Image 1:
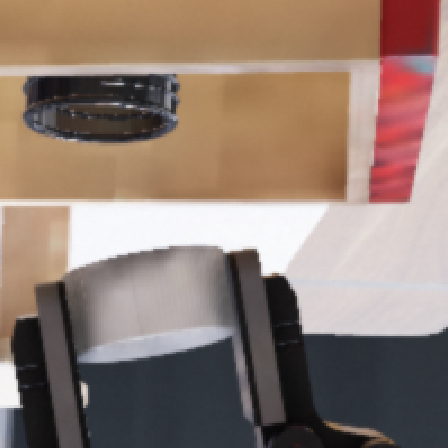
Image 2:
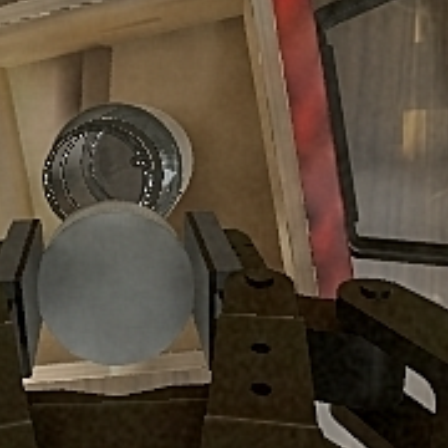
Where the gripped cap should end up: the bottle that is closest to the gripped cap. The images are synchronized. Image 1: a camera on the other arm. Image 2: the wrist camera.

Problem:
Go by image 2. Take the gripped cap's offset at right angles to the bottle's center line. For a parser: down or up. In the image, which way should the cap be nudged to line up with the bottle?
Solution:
up

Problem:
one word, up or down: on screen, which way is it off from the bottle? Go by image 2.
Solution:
down

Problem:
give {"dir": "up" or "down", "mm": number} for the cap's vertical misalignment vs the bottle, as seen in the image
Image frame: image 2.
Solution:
{"dir": "down", "mm": 20.3}

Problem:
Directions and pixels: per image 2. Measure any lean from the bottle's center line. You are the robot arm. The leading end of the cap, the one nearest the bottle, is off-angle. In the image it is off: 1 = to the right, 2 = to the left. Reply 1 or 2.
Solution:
2

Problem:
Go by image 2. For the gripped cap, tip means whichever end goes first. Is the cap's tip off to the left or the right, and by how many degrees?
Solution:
The left, 11°

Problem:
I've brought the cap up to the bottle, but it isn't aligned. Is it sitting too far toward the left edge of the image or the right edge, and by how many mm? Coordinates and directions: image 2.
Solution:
The right edge, 11.2 mm

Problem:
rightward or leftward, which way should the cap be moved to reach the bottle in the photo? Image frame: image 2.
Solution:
leftward

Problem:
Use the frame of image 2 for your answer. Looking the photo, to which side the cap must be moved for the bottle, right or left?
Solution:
Left
